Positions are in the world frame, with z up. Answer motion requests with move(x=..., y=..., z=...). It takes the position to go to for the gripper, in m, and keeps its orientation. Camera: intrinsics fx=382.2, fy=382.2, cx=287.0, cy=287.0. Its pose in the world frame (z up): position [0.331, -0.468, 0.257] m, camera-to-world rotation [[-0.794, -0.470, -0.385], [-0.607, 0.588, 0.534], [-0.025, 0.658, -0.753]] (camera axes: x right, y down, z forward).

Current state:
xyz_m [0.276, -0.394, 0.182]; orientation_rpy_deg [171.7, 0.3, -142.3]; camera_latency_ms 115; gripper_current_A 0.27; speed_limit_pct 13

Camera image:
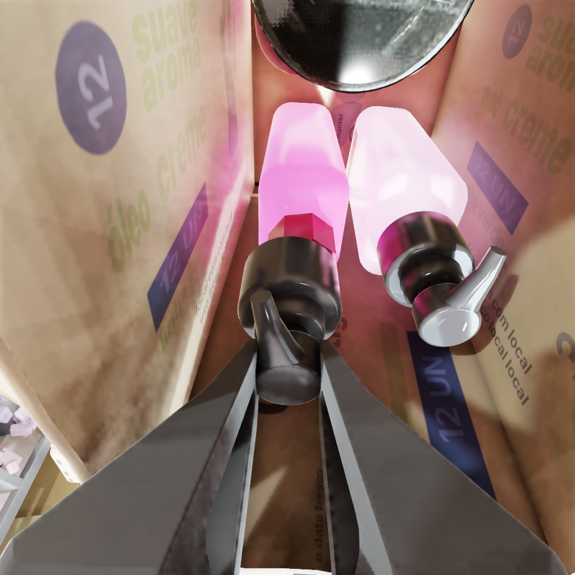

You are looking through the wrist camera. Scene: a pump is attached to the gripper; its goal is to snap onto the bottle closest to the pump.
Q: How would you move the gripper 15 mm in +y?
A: move(x=0.276, y=-0.379, z=0.182)
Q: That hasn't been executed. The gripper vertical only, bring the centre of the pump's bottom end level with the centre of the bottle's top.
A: move(x=0.276, y=-0.394, z=0.173)
